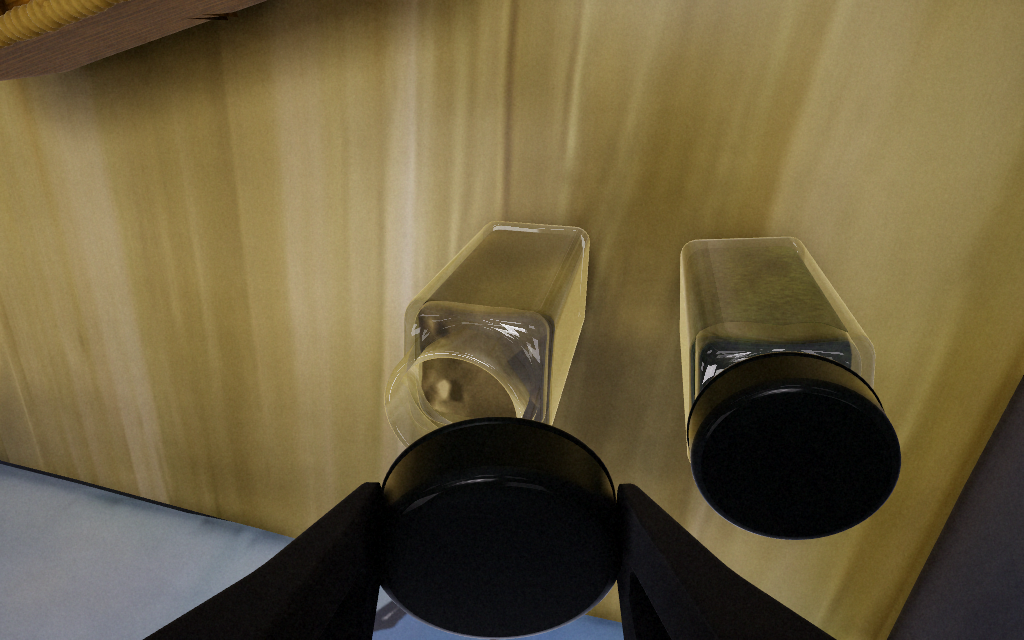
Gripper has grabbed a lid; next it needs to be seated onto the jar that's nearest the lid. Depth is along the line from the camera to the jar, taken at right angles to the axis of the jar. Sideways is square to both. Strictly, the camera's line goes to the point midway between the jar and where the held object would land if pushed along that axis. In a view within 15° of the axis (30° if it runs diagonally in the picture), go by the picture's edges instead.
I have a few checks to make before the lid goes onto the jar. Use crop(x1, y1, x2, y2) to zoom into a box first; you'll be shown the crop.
crop(280, 70, 850, 640)
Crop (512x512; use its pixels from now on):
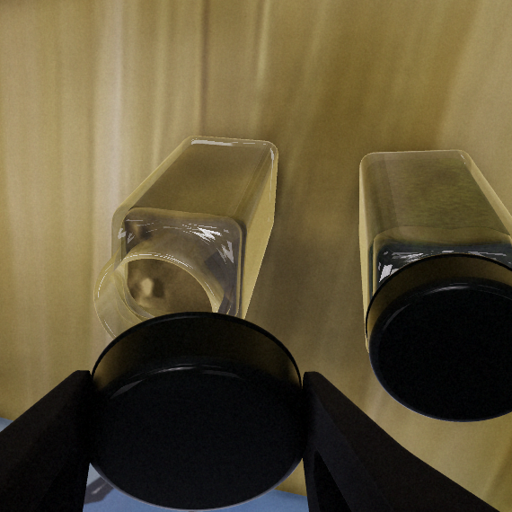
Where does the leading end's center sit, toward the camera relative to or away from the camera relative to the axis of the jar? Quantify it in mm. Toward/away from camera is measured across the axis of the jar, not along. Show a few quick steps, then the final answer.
Leading end at (196, 391), jar at (155, 311)
Gap along the axis ≈ 34.1 mm
Pushed straight on, it lands at (228, 303)
Its miss has a component of 37.8 px toward the camera
Scale that way ≈ 3.03 px/mm
Offset = 37.8 / 3.03 = 12.5 mm
Final answer: toward, 12.5 mm
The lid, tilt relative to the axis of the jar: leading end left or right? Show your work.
Leading end at (196, 391)
10 mm back along its center line: (195, 432)
If it were straight, that would be at (183, 427)
The difference has a component of 13.9 px right
At about 5.24 px/mm, that's 13.9 / 5.24 = 2.7 mm
Its rear end leans asin(2.7 / 10) = 16° that way, so its leading end points left
Final answer: left
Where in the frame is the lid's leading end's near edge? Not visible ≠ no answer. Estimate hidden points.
(236, 315)
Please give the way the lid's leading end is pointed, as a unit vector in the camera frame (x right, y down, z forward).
[-0.02, -0.51, 0.86]
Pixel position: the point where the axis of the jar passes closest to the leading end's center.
(107, 396)
